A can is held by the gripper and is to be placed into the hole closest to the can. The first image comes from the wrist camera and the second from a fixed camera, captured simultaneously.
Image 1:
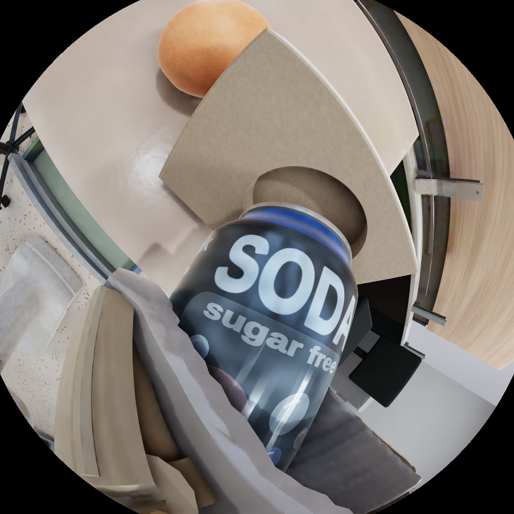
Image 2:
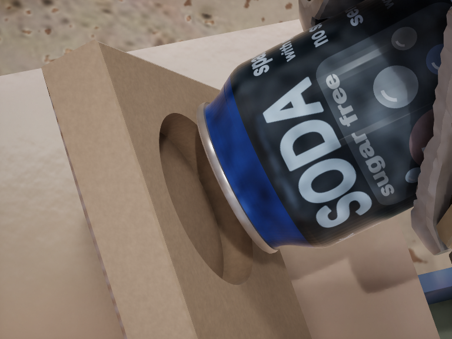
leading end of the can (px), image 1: [292, 247]
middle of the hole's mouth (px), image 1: [301, 227]
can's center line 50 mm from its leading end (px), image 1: [242, 353]
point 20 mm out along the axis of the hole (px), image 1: [288, 258]
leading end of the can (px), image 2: [235, 179]
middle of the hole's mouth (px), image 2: [209, 197]
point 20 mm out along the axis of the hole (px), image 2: [262, 174]
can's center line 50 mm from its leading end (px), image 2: [373, 111]
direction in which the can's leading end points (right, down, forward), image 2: [-0.88, 0.43, 0.20]
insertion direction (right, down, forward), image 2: [-0.87, 0.38, 0.32]
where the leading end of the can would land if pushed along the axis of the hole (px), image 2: [211, 189]
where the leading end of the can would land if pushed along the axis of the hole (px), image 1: [297, 234]
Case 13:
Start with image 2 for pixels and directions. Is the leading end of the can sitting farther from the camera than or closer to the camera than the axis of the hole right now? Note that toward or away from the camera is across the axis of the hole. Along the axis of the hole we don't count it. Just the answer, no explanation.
farther
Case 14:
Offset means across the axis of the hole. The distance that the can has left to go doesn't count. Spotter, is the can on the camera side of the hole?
No
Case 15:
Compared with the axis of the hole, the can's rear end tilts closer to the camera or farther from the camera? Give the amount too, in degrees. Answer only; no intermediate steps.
farther, 7°
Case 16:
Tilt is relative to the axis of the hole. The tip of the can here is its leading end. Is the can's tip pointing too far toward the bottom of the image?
Yes
